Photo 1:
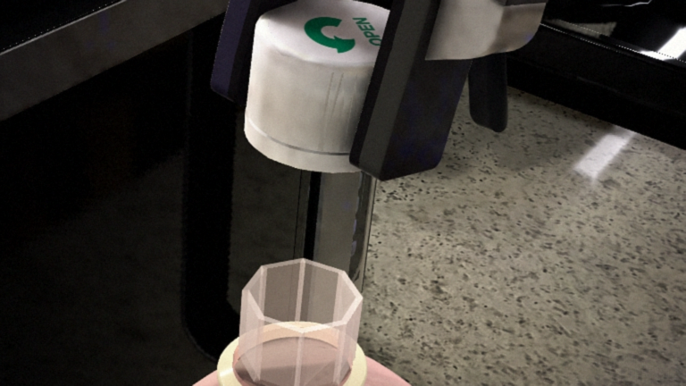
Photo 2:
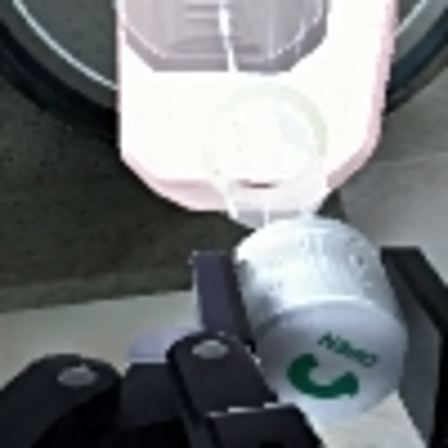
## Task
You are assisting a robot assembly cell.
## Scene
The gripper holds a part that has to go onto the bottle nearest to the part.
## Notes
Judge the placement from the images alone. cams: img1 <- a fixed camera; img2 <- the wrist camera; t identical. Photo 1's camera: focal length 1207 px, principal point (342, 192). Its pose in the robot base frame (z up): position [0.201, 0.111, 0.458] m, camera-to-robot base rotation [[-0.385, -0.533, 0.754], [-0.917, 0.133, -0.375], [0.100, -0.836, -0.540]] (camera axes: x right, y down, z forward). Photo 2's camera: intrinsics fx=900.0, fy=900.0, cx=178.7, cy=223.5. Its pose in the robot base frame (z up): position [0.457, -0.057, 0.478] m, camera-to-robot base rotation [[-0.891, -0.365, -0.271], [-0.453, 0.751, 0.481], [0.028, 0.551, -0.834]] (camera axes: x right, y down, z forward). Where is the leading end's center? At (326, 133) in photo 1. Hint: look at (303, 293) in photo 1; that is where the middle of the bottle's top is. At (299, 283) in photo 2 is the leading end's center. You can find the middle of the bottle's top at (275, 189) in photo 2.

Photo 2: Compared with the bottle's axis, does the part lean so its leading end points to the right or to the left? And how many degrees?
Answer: Left, 1°
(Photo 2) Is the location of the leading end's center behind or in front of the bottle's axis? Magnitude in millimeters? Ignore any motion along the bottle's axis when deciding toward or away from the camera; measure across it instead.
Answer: In front, 2 mm
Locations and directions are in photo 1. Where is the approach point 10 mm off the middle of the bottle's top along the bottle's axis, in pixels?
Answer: (306, 255)
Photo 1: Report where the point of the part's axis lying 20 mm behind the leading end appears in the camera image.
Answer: (336, 42)
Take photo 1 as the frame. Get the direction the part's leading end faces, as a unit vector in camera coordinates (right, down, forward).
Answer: [-0.11, 0.82, 0.56]
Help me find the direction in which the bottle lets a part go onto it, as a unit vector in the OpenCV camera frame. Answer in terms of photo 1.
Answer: [-0.10, 0.84, 0.54]
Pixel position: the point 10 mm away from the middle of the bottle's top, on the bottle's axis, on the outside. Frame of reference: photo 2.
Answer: (280, 212)
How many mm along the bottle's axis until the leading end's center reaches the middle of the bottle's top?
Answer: 38 mm
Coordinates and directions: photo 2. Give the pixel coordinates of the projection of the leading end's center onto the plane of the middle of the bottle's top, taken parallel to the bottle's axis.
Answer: (275, 181)
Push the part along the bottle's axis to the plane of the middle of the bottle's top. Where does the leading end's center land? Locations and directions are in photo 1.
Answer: (309, 289)
